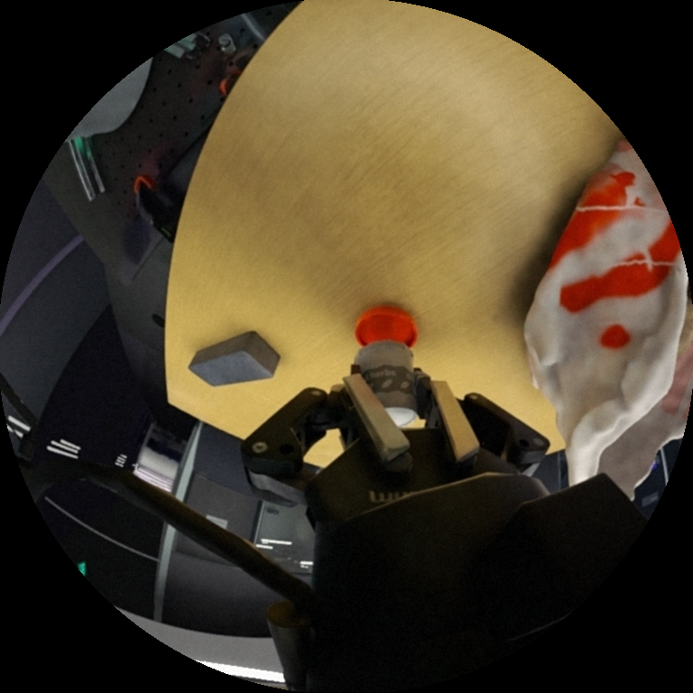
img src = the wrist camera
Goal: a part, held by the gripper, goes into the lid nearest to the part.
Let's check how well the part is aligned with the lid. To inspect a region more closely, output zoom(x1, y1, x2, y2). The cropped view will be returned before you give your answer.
zoom(280, 280, 470, 470)
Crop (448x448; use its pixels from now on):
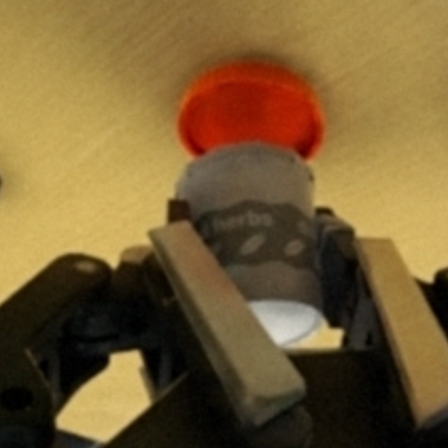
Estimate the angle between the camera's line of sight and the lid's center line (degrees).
48°
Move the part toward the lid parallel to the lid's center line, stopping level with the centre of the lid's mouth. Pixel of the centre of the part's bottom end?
(248, 134)
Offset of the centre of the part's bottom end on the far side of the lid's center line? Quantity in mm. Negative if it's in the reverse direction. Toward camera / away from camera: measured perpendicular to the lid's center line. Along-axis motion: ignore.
1
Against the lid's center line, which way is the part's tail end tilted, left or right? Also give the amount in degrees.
Right, 8°
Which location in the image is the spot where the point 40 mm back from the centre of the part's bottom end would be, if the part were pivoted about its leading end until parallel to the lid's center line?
(236, 301)
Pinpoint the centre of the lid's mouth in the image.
(250, 133)
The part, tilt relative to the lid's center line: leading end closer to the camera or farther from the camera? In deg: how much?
Farther, 1°
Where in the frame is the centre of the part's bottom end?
(245, 188)
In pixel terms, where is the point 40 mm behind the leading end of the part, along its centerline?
(255, 300)
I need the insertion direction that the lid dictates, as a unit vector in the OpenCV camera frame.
[0.14, -0.77, 0.62]
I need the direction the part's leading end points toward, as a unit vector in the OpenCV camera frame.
[0.01, -0.75, 0.66]
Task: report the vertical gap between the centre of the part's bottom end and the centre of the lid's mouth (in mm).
24 mm
